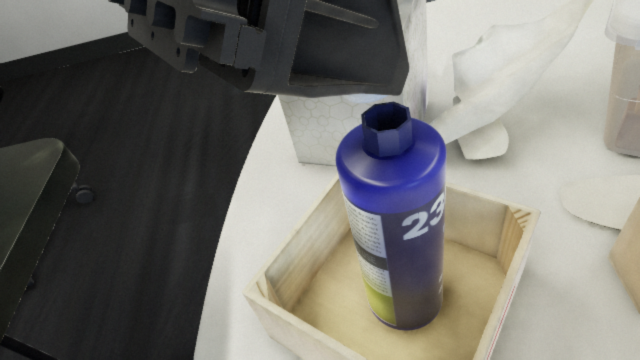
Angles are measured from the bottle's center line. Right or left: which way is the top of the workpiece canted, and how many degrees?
Left, 8.9 degrees
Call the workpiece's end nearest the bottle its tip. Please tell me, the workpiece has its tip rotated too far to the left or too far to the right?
Too far to the right.
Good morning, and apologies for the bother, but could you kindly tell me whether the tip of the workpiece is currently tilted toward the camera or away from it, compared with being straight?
Away
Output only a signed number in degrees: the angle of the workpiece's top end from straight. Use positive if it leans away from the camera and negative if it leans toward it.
-3.6
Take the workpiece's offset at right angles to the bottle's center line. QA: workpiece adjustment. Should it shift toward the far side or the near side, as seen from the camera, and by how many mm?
Near side, 13.7 mm
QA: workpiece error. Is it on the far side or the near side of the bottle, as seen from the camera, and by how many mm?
Far side, 13.7 mm
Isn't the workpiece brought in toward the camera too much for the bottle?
No
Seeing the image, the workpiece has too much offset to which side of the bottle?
The left
